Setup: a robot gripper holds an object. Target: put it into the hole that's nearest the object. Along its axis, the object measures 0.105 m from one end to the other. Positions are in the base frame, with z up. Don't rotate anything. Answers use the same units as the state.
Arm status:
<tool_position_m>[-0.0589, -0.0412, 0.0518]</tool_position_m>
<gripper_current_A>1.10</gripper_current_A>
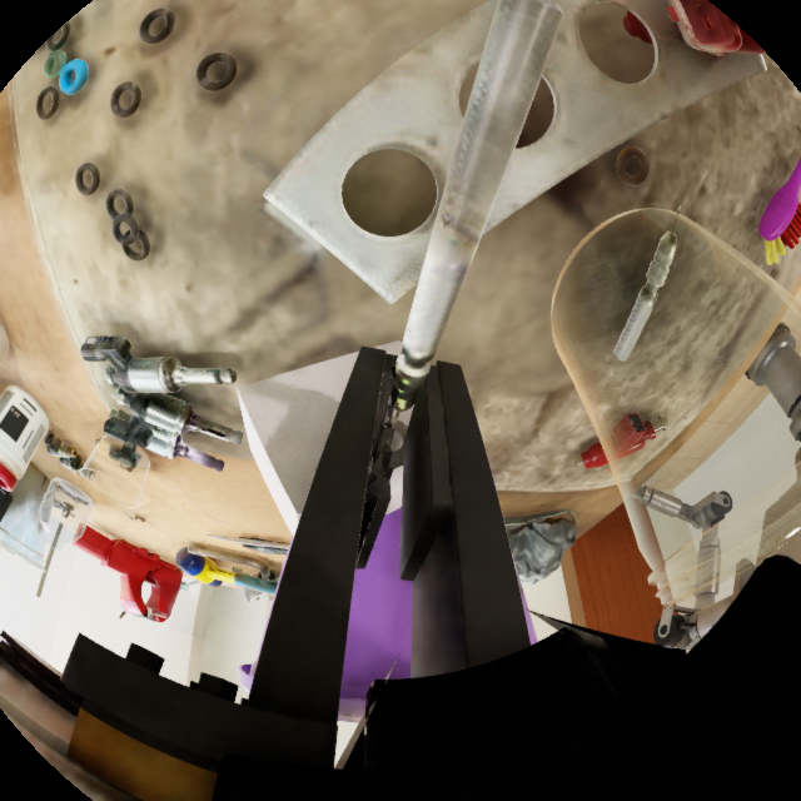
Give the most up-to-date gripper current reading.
1.10 A
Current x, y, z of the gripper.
[-0.0589, -0.0412, 0.0518]
